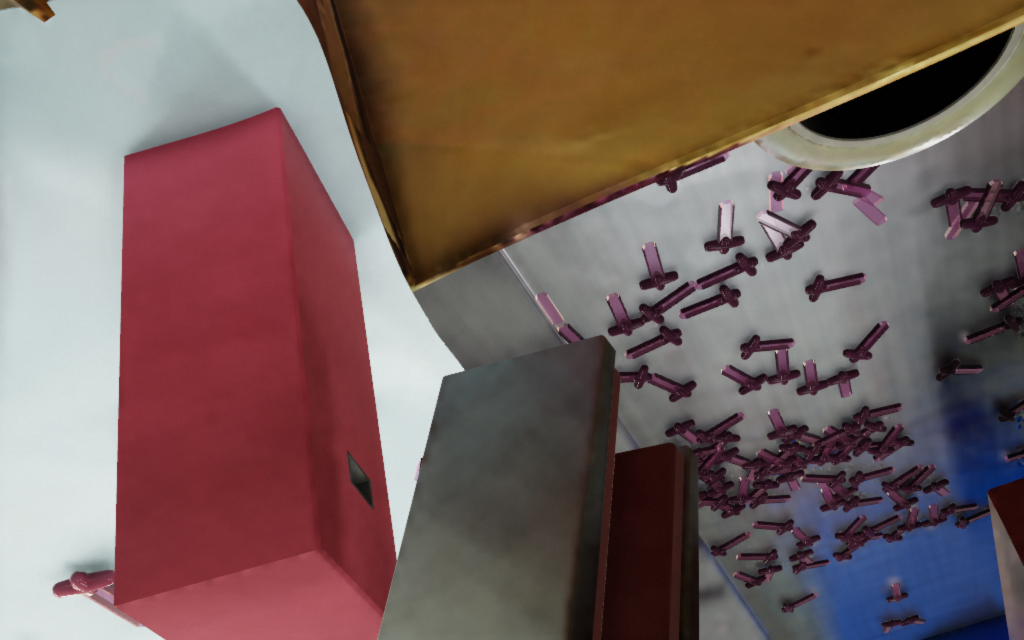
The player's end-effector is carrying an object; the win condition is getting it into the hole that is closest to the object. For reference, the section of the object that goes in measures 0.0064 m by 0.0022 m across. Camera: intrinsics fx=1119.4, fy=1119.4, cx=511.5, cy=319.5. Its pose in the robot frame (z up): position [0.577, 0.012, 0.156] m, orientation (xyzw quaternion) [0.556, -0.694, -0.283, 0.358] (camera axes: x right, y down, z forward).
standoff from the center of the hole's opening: 9 mm
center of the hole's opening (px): (360, 481)
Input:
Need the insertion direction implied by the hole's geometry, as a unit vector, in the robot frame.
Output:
[-0.10, 0.99, 0.00]
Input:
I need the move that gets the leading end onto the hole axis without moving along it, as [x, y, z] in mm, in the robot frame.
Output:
[1.0, 0.1, -1.8]
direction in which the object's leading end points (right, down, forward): [-0.86, 0.28, 0.42]
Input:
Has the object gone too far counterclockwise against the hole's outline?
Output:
No
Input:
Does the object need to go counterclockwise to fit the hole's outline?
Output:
Yes
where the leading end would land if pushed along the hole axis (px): (364, 495)
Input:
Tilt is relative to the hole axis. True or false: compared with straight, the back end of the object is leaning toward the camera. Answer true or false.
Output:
true
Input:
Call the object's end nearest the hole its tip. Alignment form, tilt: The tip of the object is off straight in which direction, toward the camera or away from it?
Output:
The tip is off straight by 20.4° away from the camera.
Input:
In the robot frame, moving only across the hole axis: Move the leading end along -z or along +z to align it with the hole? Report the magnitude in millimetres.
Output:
-z, 2 mm
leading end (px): (420, 479)
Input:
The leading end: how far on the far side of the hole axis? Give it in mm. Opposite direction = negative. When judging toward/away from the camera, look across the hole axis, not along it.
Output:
0
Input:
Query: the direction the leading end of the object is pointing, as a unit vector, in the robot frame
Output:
[-0.39, 0.90, -0.18]
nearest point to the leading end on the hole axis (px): (417, 465)
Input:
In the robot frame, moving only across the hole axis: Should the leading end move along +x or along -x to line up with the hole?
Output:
+x
